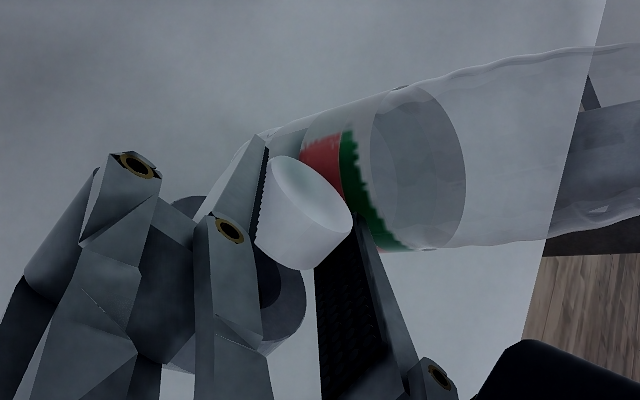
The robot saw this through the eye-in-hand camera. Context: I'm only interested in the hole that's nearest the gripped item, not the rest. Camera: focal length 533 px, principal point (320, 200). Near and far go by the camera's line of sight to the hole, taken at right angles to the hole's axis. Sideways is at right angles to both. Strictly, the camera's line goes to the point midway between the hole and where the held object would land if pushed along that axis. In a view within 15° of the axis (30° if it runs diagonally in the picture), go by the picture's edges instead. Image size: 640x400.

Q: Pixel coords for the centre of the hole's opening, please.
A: (238, 262)

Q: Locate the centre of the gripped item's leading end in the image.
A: (276, 232)

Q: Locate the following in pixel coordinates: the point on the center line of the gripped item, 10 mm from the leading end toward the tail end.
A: (296, 211)

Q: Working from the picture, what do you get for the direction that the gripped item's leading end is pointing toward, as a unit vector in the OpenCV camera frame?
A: [-0.64, 0.67, 0.37]

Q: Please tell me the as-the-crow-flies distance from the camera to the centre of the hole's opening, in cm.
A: 18.5 cm

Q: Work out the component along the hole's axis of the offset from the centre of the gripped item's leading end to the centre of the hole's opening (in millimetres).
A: 20.9 mm

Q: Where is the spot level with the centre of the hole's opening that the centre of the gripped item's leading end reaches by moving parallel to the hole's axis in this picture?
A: (239, 269)

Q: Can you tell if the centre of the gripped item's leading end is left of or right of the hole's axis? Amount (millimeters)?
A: Right, 2.1 mm

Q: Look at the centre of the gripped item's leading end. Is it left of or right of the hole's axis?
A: Right

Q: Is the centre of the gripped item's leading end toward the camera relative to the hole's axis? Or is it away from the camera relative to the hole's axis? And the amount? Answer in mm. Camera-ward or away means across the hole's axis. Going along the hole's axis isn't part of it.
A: Toward, 2.0 mm

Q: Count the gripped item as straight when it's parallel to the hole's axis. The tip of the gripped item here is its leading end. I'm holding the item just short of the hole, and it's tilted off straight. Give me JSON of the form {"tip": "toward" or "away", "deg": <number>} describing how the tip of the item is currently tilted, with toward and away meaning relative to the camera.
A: {"tip": "toward", "deg": 4.8}
